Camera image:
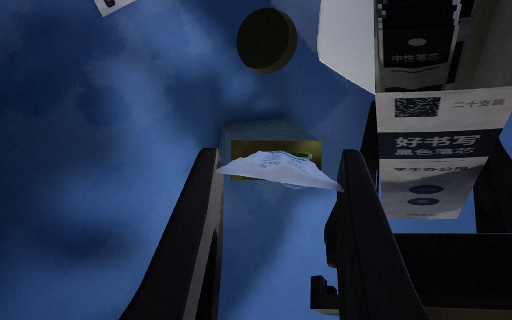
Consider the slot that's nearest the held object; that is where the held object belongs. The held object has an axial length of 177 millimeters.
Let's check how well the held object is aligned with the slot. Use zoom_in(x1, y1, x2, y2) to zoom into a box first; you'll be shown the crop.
zoom_in(230, 90, 330, 190)
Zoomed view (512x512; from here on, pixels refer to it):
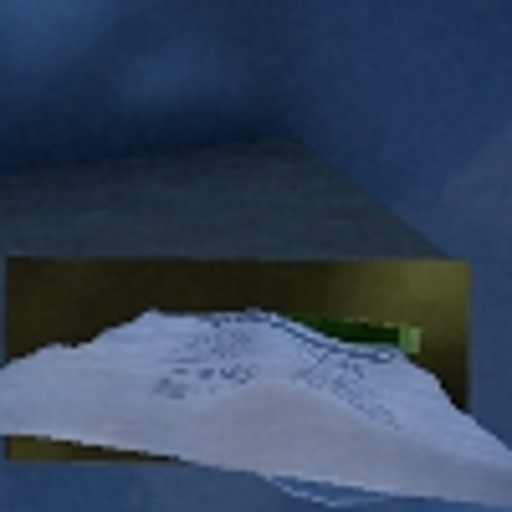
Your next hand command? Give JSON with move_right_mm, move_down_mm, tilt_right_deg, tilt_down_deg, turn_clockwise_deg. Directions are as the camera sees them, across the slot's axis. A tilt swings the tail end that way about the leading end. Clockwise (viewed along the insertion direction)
{"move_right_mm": 0.6, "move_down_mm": 0.4, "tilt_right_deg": 1, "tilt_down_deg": 0, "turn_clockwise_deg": 0}
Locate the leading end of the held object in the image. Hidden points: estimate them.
(277, 332)
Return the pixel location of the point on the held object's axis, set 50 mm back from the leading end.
(275, 349)
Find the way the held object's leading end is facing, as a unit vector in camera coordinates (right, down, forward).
[0.06, -0.04, 1.00]
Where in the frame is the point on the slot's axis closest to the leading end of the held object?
(283, 336)
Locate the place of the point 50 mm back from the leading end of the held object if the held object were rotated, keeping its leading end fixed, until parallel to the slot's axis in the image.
(284, 348)
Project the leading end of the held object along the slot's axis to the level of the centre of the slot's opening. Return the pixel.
(274, 326)
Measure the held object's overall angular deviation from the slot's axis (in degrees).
1°
